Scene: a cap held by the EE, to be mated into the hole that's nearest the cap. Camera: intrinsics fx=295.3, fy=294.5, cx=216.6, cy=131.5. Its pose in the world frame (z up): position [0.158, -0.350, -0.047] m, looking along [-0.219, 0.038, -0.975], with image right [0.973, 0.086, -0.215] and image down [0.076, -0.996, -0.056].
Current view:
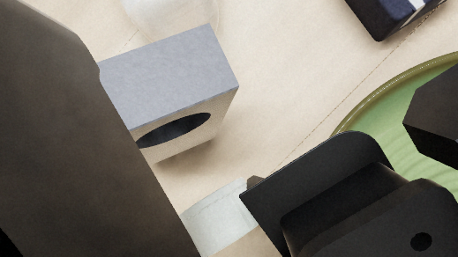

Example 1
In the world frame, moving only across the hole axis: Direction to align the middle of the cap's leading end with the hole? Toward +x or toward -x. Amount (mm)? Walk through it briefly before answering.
Move to the right ≈ -3.4 mm, along [0.83, 0.48, -0.29]
Move further from the camera ≈ 0.6 mm, along [-0.25, -0.15, -0.96]
x: -3.4 × 0.83 + 0.6 × -0.25 = -3.0 mm
So: 3.0 mm -x

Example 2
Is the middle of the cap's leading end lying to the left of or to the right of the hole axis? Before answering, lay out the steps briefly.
Leading end at (210, 196), hole at (173, 131)
Gap along the axis ≈ 32.5 mm
Pushed straight in, it lands at (180, 127)
Its miss has a component of 7.9 px to the right
Scale that way ≈ 2.29 px/mm
Offset = 7.9 / 2.29 = 3.4 mm
So: right

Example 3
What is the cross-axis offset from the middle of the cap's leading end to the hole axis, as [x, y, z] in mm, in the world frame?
[-3.0, -1.7, 0.5]

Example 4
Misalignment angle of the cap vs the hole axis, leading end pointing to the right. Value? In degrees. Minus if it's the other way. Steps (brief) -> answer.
Leading end at (210, 196)
10 mm back along its center line: (222, 217)
If it were straight, that would be at (220, 219)
The difference has a component of 2.8 px to the right
At about 2.41 px/mm, that's 2.8 / 2.41 = 1.2 mm
Its rear end leans asin(1.2 / 10) = 7° that way, so its leading end points to the left
So: -7

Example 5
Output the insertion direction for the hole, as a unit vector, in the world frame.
[-0.50, 0.87, 0.00]

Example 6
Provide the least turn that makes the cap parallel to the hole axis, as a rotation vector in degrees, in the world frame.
[3, 2, -8]

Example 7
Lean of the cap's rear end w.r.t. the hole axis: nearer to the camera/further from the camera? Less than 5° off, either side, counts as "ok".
nearer

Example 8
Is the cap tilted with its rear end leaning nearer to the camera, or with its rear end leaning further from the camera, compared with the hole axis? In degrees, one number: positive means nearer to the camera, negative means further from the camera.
+6

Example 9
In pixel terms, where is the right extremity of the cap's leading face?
(242, 177)

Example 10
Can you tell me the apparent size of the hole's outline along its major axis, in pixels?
84

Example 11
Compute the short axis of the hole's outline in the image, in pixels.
17

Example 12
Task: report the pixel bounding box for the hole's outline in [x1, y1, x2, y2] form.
[133, 112, 210, 148]

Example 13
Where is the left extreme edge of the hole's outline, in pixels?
(133, 147)

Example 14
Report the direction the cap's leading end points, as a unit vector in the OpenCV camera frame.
[-0.52, -0.82, 0.23]

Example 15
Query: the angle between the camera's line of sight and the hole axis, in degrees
78

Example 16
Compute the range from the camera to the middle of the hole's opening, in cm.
13.1 cm
